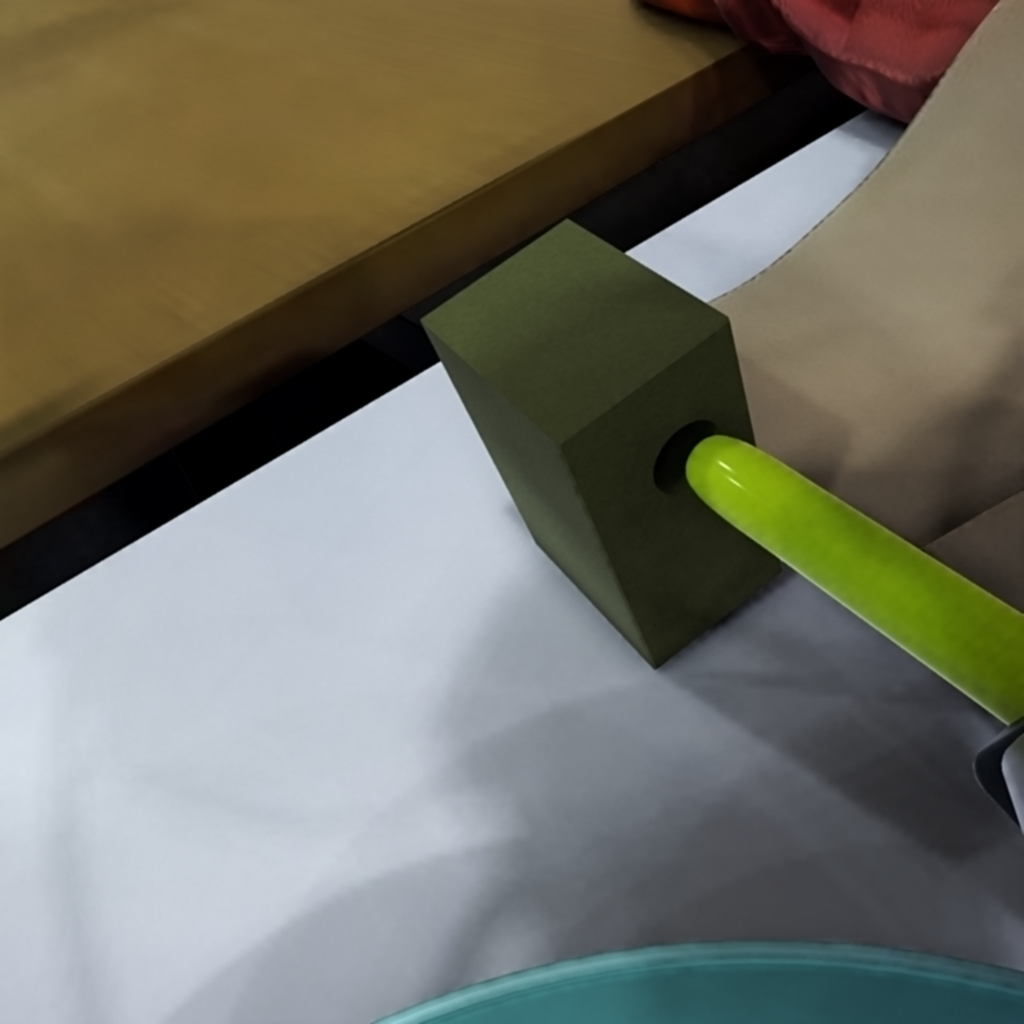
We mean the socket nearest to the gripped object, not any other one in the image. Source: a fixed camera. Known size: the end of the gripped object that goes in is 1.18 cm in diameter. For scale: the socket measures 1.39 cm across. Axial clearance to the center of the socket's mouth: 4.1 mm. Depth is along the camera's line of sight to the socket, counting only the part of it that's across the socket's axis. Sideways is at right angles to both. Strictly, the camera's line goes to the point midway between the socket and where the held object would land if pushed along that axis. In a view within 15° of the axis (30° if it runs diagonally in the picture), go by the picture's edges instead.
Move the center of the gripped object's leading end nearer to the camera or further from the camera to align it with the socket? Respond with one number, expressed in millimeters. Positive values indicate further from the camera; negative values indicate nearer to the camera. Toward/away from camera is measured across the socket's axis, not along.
2.5
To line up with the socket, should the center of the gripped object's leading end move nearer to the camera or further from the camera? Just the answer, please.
further
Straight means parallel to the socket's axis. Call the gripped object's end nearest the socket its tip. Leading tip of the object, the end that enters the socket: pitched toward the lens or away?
Toward the lens
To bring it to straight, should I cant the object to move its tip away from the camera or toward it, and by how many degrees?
Tip away from the camera, 1.8°
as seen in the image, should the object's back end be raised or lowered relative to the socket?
it should be lowered.
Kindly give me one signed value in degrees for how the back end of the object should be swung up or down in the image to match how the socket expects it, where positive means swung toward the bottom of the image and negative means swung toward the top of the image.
+3.4°
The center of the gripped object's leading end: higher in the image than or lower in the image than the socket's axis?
higher
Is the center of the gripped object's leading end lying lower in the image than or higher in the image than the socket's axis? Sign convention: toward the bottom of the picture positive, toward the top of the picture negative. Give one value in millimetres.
-1.5
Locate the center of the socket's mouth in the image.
(687,457)
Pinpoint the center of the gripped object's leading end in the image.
(702,457)
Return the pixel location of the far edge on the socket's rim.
(707,473)
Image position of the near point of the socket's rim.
(666,441)
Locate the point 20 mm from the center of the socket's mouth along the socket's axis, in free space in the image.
(772,524)
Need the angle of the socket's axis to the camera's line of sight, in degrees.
53.1°
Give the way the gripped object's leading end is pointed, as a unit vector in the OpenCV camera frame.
[-0.56, -0.50, 0.66]
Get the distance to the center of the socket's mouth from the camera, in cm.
16.1 cm
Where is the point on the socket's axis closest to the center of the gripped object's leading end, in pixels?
(703,470)
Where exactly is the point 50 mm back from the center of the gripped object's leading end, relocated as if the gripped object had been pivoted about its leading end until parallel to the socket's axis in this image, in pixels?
(961,659)
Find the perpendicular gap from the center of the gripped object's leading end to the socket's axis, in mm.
2.9 mm
